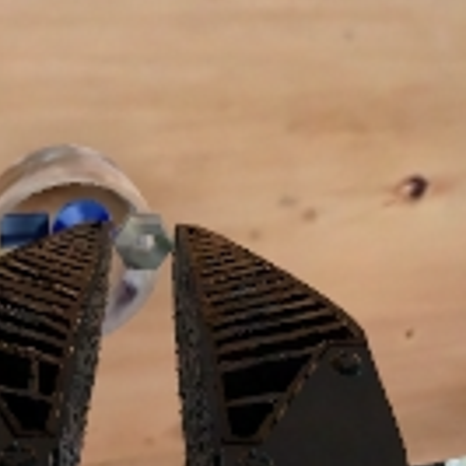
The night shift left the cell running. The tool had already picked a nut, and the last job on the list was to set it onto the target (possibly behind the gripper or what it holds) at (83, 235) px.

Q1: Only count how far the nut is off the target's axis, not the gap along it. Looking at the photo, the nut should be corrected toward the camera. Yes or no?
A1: No

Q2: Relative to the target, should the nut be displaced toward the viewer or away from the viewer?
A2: Away from the viewer

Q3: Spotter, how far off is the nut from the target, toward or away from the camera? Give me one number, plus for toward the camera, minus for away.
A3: +4.5 mm

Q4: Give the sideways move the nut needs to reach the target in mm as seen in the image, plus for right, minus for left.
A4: -13.3 mm

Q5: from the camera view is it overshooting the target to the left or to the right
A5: to the right

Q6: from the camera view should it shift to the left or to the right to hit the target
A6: to the left
